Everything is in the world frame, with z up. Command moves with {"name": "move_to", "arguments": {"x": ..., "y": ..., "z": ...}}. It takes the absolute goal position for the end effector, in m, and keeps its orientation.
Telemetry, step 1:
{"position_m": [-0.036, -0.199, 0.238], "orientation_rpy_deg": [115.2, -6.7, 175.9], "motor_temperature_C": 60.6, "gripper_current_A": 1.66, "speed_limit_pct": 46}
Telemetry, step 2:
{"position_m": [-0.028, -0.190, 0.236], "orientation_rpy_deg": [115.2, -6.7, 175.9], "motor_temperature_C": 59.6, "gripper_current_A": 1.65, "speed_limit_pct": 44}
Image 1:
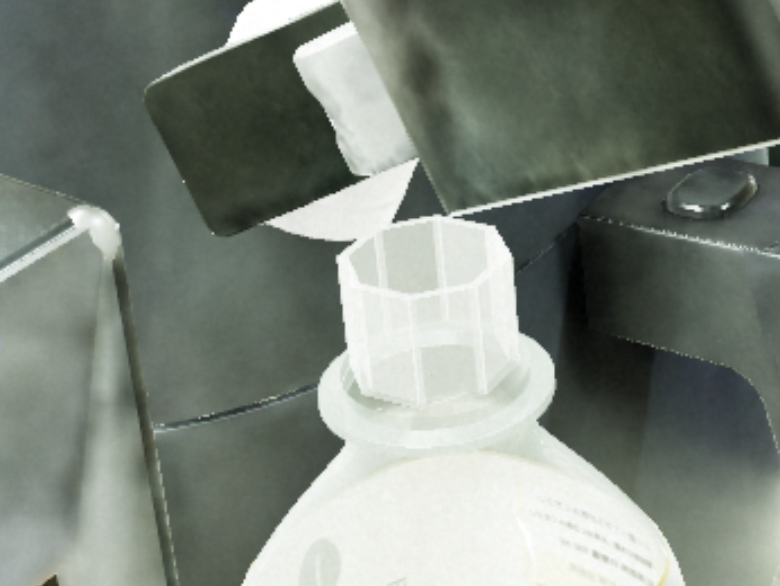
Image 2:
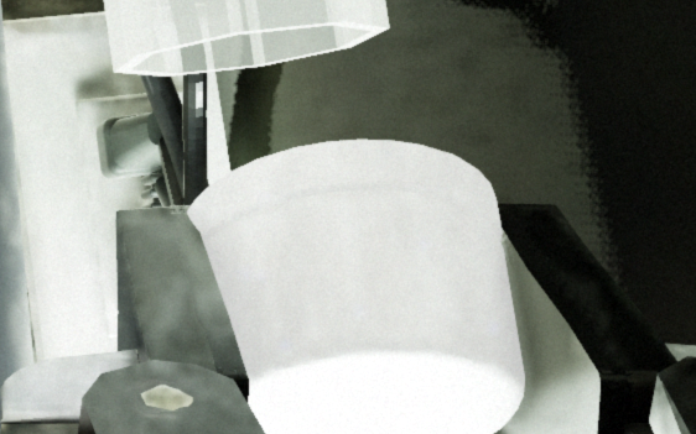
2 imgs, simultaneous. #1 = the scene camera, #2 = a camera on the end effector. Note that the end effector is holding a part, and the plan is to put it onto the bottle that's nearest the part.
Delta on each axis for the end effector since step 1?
[0.008, 0.009, -0.002]

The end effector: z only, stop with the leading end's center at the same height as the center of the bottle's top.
{"name": "move_to", "arguments": {"x": -0.028, "y": -0.190, "z": 0.221}}
